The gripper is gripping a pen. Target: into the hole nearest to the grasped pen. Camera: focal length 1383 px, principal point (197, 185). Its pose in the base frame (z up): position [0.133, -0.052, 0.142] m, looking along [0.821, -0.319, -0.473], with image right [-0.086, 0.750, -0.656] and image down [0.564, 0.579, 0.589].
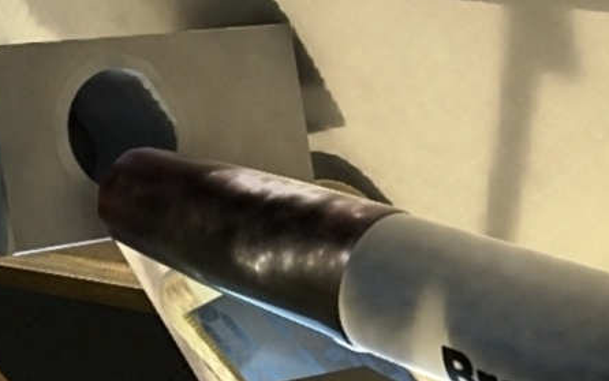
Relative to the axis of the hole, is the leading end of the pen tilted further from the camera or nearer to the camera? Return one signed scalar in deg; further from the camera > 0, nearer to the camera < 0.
-6.7
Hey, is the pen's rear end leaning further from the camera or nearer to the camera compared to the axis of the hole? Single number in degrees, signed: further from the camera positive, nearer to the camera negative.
6.7
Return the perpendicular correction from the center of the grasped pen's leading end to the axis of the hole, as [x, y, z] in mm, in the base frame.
[-4.5, -5.9, -8.6]
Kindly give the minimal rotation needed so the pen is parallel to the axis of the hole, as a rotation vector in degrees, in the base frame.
[-1, -2, 20]
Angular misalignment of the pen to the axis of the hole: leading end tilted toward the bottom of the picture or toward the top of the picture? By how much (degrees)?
up, 19.2°
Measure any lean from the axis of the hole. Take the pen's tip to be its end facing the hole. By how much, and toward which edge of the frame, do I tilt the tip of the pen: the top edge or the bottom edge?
19.2° toward the bottom edge
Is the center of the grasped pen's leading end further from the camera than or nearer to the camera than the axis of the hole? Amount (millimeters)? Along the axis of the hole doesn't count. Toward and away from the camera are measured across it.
nearer, 5 mm
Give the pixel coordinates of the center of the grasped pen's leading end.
(134, 195)
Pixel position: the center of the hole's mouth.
(124, 130)
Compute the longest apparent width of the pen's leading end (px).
100 px
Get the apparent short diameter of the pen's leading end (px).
75 px
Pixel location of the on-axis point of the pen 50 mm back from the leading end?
(376, 278)
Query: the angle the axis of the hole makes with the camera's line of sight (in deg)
29.7°
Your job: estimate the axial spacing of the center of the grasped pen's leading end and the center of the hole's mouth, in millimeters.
7 mm
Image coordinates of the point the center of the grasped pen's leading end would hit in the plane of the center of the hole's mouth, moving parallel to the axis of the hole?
(113, 199)
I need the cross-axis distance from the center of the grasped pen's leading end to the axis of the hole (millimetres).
11 mm
